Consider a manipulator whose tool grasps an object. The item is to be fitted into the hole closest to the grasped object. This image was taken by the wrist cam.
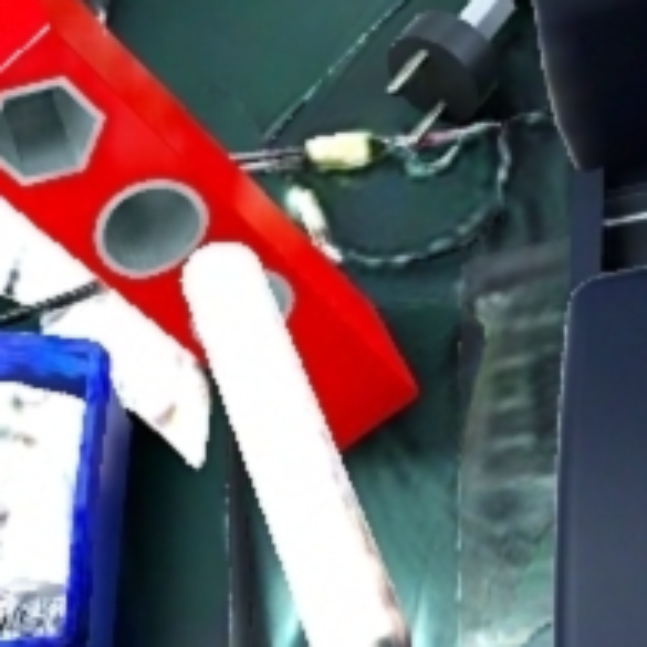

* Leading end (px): (216, 266)
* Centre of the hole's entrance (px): (151, 230)
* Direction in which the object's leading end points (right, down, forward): [-0.27, -0.72, 0.64]
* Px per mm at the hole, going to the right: 4.4
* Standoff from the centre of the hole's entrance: 25 mm
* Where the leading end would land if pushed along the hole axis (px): (185, 198)
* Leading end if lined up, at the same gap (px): (179, 300)

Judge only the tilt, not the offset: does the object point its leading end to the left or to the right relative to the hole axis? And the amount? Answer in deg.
Right, 2°

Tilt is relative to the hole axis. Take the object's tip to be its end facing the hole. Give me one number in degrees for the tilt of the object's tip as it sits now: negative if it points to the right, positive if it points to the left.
-2°

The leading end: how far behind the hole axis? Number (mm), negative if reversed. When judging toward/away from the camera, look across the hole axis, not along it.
-5

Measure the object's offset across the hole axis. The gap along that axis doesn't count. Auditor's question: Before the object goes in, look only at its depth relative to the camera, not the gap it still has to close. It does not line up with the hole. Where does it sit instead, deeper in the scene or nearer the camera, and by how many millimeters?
Nearer the camera, 5 mm
